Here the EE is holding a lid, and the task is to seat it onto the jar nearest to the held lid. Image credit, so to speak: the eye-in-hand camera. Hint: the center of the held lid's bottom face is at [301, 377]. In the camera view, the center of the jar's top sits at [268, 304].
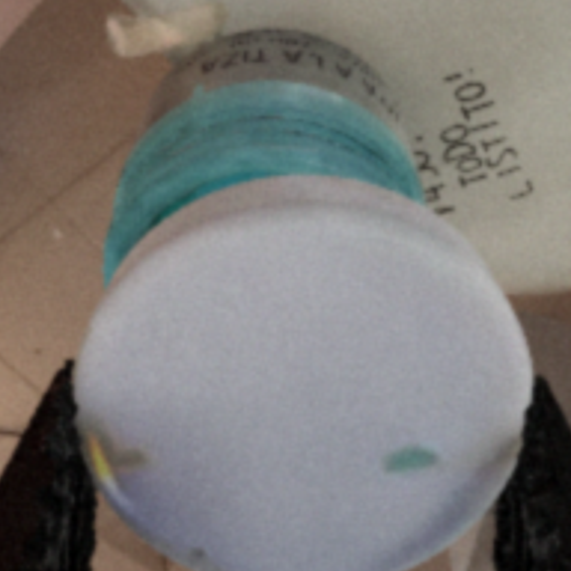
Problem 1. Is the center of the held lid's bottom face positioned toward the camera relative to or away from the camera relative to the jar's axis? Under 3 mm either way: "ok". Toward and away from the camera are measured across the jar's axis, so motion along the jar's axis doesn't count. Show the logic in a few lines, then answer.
Leading end at [301, 377], jar at [268, 304]
Gap along the axis ≈ 30.1 mm
Pushed straight on, it lands at [299, 271]
Its miss has a component of 33.3 px toward the camera
Scale that way ≈ 4.1 px/mm
Offset = 33.3 / 4.1 = 8.1 mm
Final answer: Toward
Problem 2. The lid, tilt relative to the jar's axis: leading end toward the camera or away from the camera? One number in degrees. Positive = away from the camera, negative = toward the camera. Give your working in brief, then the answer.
If it were straight, the lid would be seen about 43° from end-on
It's seen about 30° from end-on
Its tail end leans 43 - 30 = 13° toward the camera, so its leading end points away from the camera
Final answer: 13
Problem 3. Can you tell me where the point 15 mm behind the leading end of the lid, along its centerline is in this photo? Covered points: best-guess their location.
[302, 427]
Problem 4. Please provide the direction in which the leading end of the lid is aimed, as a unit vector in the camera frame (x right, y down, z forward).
[0.06, -0.19, 0.98]
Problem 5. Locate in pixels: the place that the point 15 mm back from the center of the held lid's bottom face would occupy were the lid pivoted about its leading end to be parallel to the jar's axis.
[302, 445]
